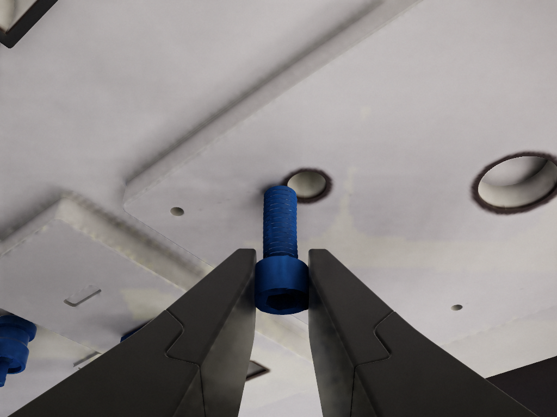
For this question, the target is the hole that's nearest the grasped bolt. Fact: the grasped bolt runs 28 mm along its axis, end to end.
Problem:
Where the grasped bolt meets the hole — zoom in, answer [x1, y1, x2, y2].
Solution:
[180, 140, 380, 340]
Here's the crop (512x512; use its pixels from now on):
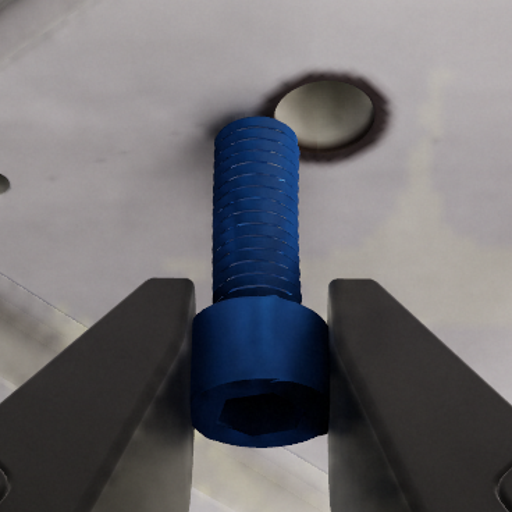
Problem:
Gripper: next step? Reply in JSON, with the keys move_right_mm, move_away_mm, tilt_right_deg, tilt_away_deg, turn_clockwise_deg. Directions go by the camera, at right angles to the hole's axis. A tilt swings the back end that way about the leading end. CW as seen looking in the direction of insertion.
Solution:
{"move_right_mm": 6.2, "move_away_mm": -1.9, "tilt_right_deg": -1, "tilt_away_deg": -6, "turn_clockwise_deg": 0}
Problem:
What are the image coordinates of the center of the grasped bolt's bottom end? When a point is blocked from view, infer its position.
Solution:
(256, 142)
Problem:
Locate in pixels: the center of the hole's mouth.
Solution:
(323, 118)
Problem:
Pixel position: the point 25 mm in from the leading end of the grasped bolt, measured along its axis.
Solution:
(259, 384)
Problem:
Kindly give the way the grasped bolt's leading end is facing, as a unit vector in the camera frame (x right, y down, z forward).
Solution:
[-0.01, -0.81, 0.58]
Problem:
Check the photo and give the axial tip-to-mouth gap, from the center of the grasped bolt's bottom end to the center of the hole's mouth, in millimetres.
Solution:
1.2 mm
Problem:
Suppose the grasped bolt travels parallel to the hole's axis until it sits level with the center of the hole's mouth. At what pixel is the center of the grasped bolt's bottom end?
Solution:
(256, 132)
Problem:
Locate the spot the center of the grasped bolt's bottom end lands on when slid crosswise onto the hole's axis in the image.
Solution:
(324, 128)
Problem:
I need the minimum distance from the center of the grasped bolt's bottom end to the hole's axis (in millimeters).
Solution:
6.4 mm
